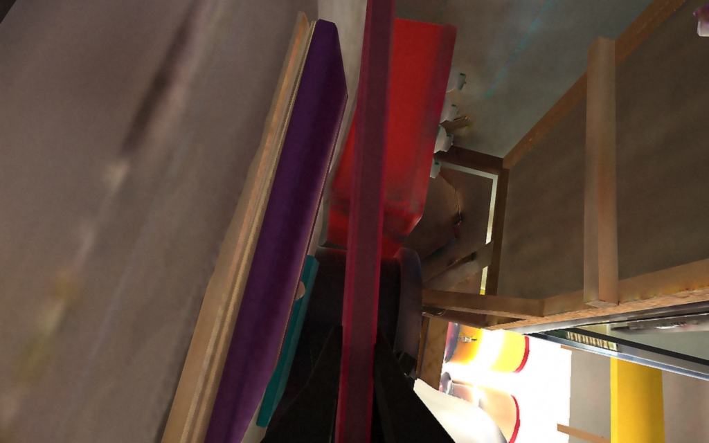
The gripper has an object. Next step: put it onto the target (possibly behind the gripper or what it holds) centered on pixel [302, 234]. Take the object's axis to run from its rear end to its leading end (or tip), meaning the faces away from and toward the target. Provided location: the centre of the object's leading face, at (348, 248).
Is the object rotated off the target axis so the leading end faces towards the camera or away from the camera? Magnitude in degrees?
towards, 0.1°
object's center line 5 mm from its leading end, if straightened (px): (357, 250)
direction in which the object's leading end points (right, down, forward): [-1.00, -0.07, -0.02]
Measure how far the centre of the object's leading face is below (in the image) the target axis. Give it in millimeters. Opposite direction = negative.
1.2
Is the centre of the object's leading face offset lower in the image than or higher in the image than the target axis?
lower
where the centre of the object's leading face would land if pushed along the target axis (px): (294, 234)
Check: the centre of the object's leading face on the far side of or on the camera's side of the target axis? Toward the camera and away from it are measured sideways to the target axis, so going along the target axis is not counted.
camera's side
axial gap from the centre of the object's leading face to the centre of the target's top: 28.1 mm
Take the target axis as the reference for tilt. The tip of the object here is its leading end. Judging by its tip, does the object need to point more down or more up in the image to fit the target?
up
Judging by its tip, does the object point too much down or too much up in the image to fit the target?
down
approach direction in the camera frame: [-0.97, -0.25, -0.01]
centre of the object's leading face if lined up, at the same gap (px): (348, 246)
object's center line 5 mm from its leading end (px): (358, 249)
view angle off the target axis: 83.4°
